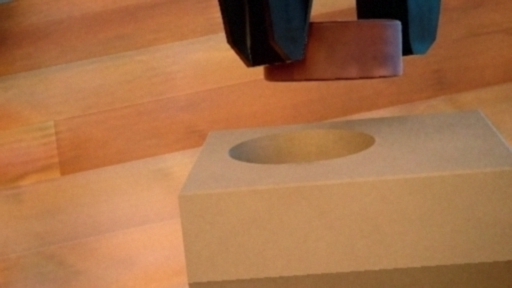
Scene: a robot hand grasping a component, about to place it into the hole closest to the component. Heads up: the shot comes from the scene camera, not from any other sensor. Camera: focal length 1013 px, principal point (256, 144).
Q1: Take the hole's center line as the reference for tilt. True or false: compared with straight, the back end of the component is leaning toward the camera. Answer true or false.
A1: false

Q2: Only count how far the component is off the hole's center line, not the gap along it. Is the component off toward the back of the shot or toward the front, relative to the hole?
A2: Toward the back

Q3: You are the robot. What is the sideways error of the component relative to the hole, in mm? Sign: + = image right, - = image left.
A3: +10.8 mm

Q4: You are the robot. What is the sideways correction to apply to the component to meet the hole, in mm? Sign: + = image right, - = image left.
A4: -10.8 mm

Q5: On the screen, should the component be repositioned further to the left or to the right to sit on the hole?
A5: It should be repositioned further to the left.

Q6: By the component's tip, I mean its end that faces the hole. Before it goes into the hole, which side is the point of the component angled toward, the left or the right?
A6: It's angled toward the left.

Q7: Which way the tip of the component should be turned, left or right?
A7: It should be turned to the right.
